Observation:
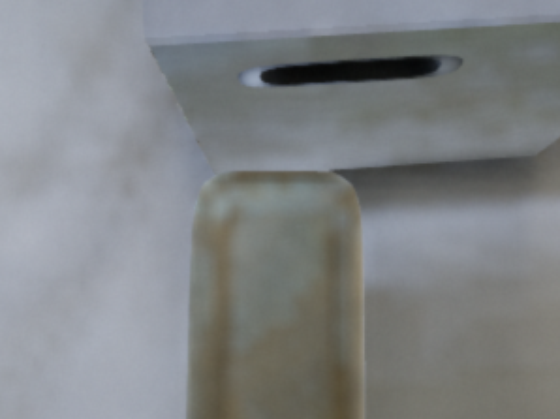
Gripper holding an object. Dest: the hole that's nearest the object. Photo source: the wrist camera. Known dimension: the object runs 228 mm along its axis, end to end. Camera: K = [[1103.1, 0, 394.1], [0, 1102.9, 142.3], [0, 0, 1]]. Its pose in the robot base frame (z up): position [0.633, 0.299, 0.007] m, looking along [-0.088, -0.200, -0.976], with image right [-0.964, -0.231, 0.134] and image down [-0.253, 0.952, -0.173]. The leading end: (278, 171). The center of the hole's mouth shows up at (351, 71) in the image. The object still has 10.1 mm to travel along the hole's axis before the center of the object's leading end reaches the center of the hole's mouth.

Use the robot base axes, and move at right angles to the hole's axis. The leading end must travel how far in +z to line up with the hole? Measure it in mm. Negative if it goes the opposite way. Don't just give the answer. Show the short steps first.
Move right ≈ 7.2 mm, along [-0.95, -0.31, 0.08]
Move away from the camera ≈ 7.1 mm, along [-0.07, -0.02, -1.00]
z: 7.2 × 0.08 + 7.1 × -1.0 = -6.5 mm
Answer: -6.5
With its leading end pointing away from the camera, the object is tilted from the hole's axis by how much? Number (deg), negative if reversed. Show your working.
If it were straight, the object would be seen about 82° from end-on
It's seen about 82° from end-on
Its rear end leans 82 - 82 = 0°
Answer: 0
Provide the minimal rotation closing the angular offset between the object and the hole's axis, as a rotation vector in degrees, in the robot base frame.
[0, 0, 5]
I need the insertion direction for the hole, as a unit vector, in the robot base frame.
[0.32, -0.95, 0.00]
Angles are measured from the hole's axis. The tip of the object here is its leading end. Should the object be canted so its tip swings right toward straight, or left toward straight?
Left
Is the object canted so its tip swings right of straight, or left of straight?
Right
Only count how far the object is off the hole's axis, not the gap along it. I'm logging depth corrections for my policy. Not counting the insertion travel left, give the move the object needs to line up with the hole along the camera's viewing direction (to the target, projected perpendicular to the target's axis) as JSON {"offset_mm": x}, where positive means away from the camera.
{"offset_mm": 7.1}
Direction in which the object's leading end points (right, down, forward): [0.00, -0.98, 0.17]
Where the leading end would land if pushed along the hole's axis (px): (271, 58)
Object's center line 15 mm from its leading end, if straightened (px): (290, 347)
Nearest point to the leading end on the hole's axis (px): (359, 176)
